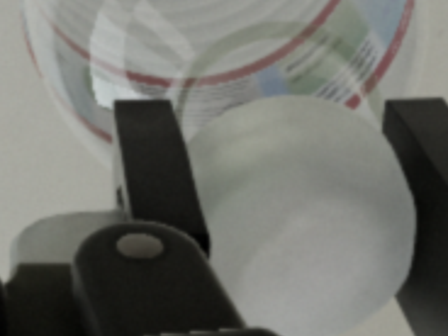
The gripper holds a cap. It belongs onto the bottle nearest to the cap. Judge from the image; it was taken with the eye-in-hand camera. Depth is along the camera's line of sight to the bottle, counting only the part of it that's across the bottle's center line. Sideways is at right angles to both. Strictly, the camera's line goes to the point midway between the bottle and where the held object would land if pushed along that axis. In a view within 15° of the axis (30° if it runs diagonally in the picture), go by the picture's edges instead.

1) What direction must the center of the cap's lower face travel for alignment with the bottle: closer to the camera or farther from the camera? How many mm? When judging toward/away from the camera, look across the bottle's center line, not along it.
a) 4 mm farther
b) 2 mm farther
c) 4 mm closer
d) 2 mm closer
d
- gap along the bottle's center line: 4 mm

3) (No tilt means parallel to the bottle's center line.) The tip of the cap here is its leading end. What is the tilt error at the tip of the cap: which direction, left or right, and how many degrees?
Right, 3°

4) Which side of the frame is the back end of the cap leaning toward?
Left
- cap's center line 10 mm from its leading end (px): [296, 245]

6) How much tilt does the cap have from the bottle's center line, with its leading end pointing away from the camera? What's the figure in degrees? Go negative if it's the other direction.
-4

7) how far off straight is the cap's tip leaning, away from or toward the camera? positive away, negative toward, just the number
-4°
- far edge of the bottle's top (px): [323, 232]
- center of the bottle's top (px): [292, 159]
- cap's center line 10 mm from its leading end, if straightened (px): [298, 239]
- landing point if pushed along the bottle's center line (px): [274, 179]
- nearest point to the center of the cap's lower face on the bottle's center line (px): [300, 176]
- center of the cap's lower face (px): [281, 197]

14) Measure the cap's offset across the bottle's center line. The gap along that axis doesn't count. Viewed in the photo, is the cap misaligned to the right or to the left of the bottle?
Left

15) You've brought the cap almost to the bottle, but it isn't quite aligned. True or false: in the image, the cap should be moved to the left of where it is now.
False
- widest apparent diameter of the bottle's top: 187 px
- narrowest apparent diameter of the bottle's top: 160 px
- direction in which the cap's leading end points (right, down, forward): [-0.03, -0.45, 0.89]
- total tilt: 5°
